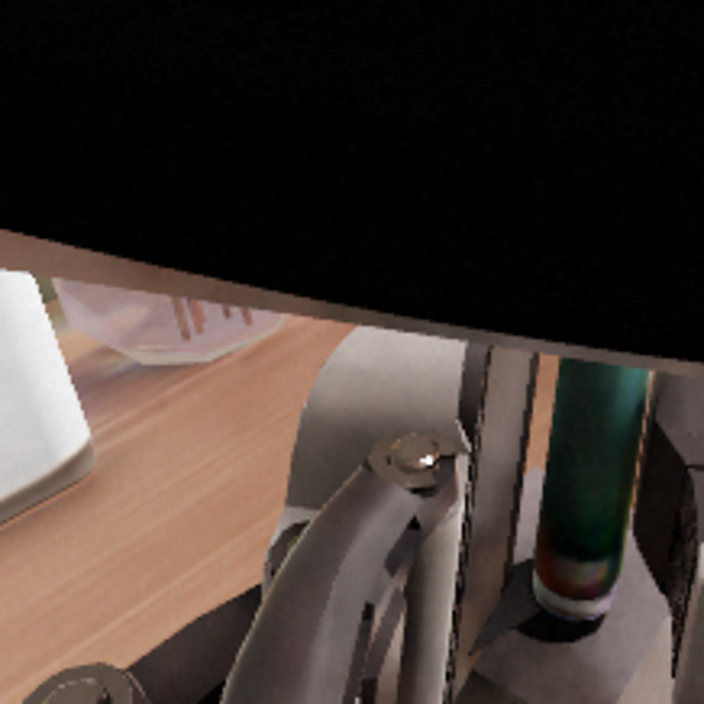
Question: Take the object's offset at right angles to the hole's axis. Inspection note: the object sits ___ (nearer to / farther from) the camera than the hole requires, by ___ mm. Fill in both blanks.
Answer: Farther from, 2 mm

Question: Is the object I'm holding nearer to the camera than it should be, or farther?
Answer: It's farther than it should be.

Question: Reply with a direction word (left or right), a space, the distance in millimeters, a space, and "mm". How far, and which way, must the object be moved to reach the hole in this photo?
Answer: left 3 mm

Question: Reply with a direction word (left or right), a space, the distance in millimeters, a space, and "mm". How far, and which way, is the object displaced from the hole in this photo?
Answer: right 3 mm

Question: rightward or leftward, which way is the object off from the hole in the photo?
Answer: rightward
